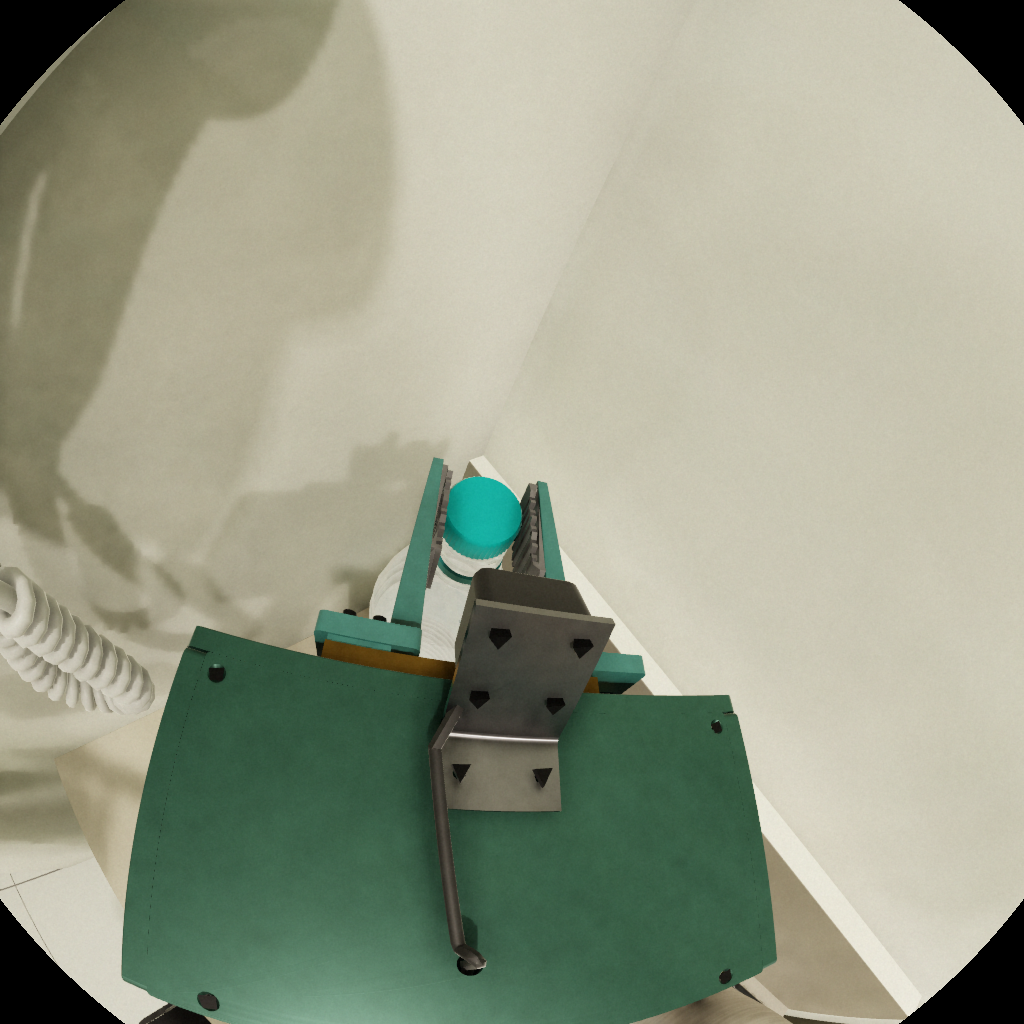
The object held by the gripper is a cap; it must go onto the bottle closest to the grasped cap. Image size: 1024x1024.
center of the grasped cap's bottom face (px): (477, 523)
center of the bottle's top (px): (476, 534)
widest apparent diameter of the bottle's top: 69 px
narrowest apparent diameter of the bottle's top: 55 px
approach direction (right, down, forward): [-0.32, 0.58, 0.74]
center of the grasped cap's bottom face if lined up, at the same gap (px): (478, 529)
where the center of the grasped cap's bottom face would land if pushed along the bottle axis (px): (475, 528)
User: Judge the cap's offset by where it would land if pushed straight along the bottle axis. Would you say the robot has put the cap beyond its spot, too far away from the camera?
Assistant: Yes
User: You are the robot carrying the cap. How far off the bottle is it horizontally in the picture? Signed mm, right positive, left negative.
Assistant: -1.5 mm
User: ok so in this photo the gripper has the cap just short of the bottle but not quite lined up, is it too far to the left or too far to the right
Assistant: too far to the left
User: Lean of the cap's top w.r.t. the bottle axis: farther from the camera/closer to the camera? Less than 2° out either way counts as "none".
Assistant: closer
